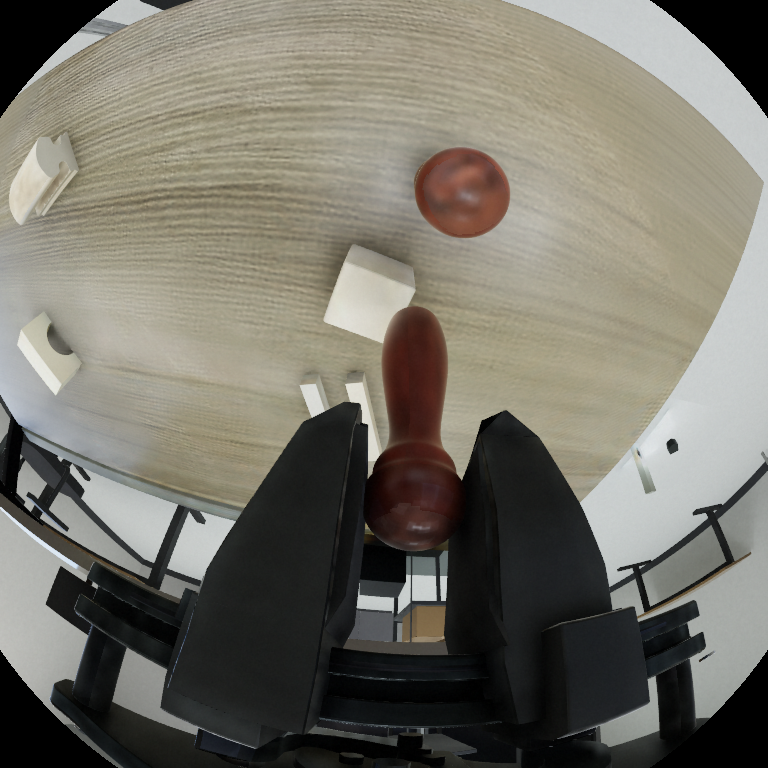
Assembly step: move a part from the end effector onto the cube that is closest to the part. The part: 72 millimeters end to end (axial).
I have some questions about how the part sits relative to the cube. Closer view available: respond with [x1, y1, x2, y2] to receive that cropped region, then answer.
[200, 210, 590, 600]
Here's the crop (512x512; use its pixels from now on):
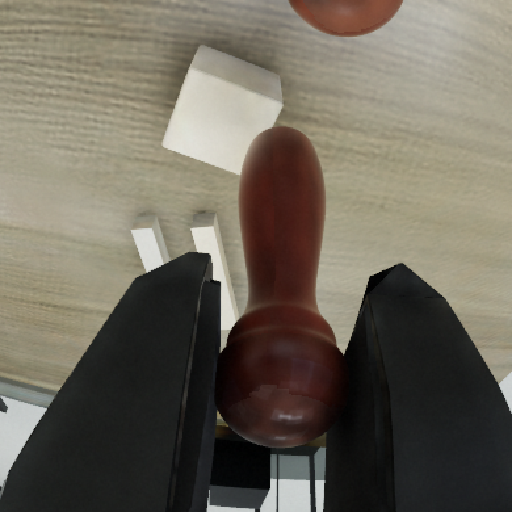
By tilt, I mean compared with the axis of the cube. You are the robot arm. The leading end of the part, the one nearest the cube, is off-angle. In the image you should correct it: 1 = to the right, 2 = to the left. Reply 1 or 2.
2
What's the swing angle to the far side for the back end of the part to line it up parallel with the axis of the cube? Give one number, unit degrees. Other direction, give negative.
1
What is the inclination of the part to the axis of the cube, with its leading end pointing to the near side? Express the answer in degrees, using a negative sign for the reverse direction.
-1
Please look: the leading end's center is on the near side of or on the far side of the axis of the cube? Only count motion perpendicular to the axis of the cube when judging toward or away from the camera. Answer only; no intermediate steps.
Near side
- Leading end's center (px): (281,156)
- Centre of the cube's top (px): (219,126)
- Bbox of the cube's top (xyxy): [160, 67, 284, 179]
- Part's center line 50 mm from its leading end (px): (282,307)
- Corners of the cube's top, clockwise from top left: (189,67), (284,104), (246,179), (160,147)
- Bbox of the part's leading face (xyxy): [247, 124, 315, 185]
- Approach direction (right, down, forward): [0.05, -0.62, 0.78]
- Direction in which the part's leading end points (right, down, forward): [0.07, -0.60, 0.80]
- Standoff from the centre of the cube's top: 24.1 mm
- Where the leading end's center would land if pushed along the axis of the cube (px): (278,117)
